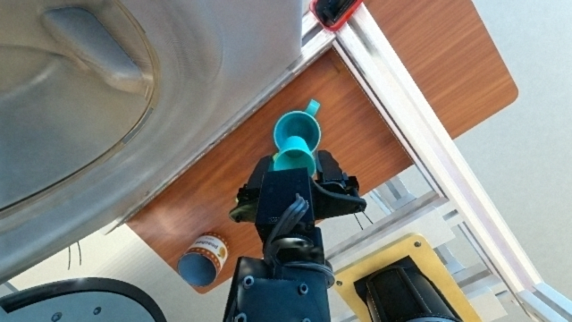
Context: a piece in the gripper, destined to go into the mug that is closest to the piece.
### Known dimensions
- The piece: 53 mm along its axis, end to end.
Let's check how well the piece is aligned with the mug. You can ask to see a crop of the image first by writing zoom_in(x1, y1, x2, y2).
zoom_in(250, 80, 380, 210)
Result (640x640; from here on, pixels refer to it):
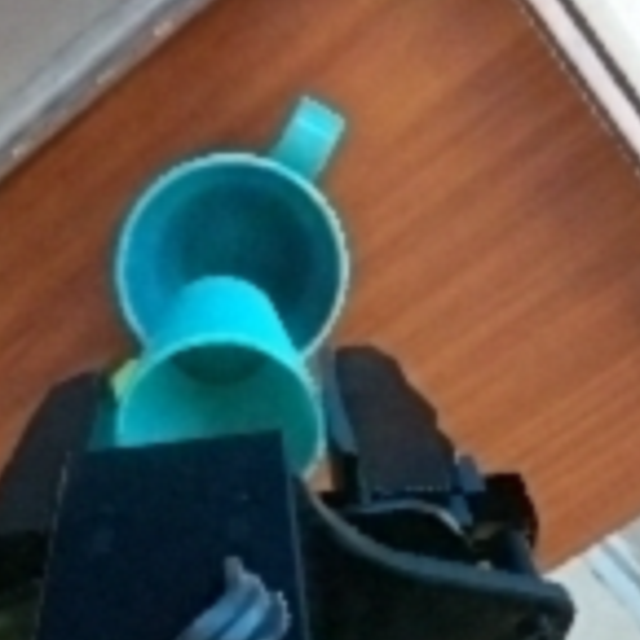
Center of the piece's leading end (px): (219, 332)
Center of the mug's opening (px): (230, 273)
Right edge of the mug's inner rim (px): (339, 274)
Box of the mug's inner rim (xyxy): [123, 162, 338, 377]
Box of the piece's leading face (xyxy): [159, 275, 279, 385]
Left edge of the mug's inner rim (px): (122, 272)
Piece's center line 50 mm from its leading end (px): (219, 425)
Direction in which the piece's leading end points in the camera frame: [0.04, -0.44, 0.90]
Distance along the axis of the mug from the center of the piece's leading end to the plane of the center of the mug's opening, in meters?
Can't tell exactly from nearly end-on: about 0.0000 to 0.0220 m. A look from the side would settle it.
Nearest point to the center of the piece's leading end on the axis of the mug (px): (229, 275)
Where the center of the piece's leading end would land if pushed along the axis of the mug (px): (220, 328)
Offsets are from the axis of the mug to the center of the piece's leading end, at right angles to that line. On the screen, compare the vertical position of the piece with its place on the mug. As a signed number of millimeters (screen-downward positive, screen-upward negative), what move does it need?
-14.2 mm
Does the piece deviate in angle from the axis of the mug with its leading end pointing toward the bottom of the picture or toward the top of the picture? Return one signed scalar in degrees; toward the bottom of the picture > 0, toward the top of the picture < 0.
-12
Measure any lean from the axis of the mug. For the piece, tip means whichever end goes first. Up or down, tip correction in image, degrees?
Down 12°
